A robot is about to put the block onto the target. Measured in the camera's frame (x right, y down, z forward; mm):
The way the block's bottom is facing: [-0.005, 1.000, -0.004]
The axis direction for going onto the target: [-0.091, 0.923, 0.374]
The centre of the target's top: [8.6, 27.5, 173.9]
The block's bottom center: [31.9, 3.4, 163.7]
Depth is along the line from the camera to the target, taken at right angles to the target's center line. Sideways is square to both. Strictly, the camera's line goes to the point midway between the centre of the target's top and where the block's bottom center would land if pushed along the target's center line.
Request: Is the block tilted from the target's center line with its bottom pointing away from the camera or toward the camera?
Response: Toward
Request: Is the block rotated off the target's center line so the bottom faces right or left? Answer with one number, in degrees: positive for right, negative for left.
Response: 8.4
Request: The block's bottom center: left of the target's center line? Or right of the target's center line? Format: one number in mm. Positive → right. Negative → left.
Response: 20.5
